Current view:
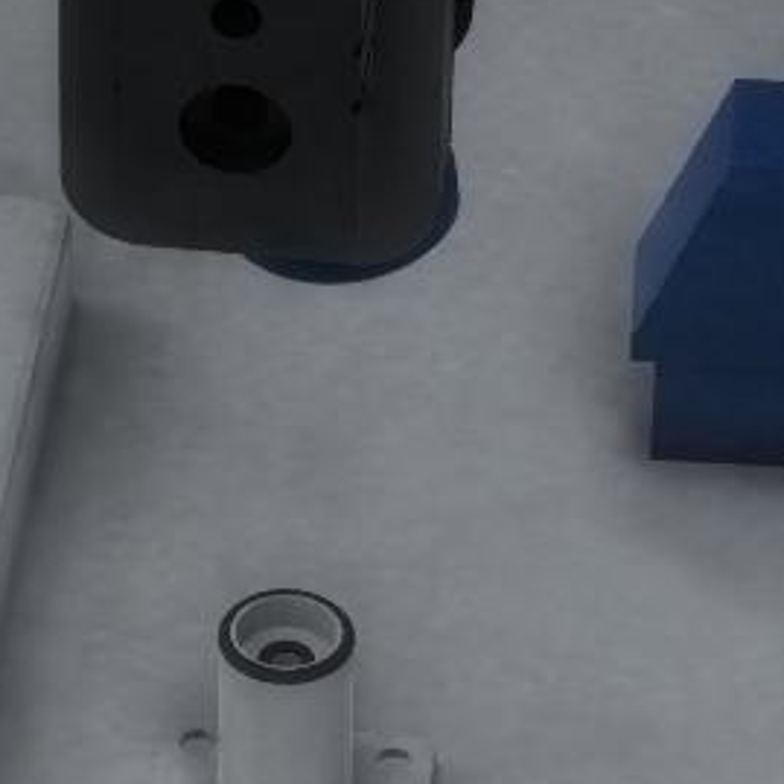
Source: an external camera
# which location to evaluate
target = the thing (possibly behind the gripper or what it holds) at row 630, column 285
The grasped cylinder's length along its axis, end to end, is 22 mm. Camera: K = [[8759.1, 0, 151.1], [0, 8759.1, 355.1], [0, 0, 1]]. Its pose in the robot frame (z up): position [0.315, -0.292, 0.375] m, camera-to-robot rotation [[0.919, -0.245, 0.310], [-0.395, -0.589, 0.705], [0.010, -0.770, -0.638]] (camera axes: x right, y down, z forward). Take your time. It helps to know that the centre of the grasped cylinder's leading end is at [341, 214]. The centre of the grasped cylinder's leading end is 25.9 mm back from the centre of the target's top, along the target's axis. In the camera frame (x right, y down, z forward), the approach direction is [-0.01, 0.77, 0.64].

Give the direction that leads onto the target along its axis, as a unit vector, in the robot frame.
[0.00, 0.00, -1.00]
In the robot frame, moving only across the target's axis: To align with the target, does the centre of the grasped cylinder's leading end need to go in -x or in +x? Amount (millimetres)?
5.8 mm -x
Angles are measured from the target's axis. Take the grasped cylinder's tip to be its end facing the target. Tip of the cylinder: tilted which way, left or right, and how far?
8° to the right
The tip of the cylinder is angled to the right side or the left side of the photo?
It is angled to the right side.
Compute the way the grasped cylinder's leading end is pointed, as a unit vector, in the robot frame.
[0.12, -0.07, -0.99]
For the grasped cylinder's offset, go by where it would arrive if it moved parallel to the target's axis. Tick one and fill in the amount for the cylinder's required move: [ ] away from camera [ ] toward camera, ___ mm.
Toward camera, 8.1 mm
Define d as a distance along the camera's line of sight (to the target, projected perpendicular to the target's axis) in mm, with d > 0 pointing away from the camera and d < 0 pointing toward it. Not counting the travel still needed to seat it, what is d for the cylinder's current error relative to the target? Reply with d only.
8.1
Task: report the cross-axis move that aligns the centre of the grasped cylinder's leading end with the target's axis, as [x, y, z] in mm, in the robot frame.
[-5.8, -6.2, 0.0]
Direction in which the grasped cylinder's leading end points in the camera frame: [0.12, 0.77, 0.62]
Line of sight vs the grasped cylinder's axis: 52°
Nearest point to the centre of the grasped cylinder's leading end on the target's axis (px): [294, 299]
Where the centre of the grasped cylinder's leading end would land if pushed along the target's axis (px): [331, 544]
